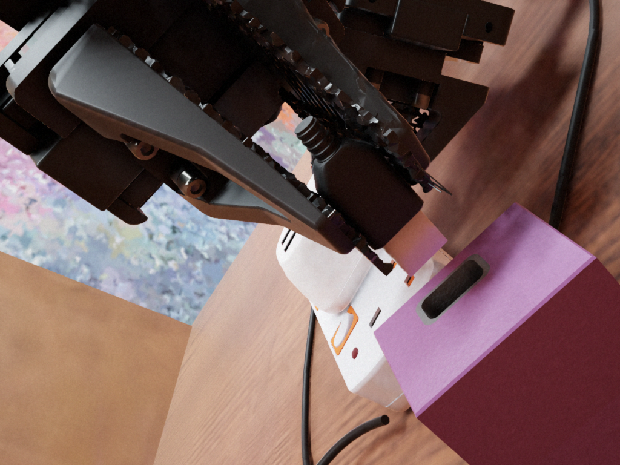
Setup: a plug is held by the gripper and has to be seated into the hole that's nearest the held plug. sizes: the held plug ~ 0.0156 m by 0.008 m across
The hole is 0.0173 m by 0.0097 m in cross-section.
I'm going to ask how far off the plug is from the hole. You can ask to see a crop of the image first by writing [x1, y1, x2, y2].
[240, 40, 580, 380]
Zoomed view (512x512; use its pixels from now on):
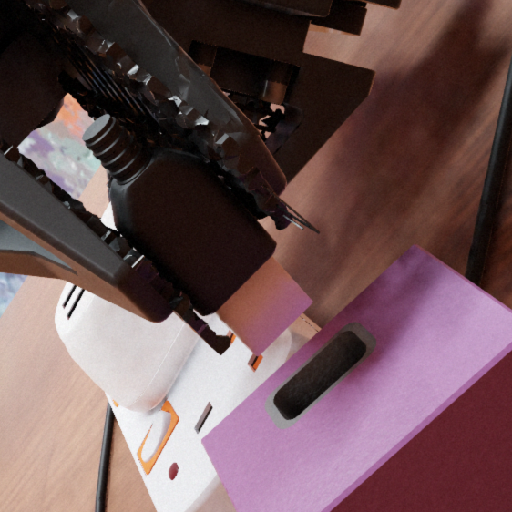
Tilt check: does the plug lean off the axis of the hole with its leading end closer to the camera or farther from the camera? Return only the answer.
farther
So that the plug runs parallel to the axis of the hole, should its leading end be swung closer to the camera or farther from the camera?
closer
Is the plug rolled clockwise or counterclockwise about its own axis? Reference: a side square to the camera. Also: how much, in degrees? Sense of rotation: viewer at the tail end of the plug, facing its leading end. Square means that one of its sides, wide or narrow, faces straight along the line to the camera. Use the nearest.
5° counterclockwise
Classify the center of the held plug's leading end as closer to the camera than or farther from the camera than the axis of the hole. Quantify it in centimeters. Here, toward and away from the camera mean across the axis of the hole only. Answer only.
0.1 cm closer
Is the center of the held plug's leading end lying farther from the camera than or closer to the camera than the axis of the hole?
closer
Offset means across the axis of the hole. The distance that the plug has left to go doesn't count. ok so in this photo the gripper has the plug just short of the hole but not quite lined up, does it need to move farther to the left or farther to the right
farther to the left
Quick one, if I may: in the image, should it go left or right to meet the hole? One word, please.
left
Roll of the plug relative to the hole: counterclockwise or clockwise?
counterclockwise
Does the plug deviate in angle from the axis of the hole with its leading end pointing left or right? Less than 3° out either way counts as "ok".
ok
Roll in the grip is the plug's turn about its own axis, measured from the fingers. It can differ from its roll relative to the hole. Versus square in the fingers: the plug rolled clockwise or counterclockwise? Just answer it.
clockwise
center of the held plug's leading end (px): (279, 324)
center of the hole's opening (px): (318, 374)
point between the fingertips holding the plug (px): (205, 232)
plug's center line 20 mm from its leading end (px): (199, 238)
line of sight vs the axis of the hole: 59°
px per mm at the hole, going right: 6.3
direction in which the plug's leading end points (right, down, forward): [0.65, 0.64, 0.40]
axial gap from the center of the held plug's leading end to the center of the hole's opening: 1.2 cm
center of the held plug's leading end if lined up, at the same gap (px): (271, 326)
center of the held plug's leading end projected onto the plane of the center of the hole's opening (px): (327, 373)
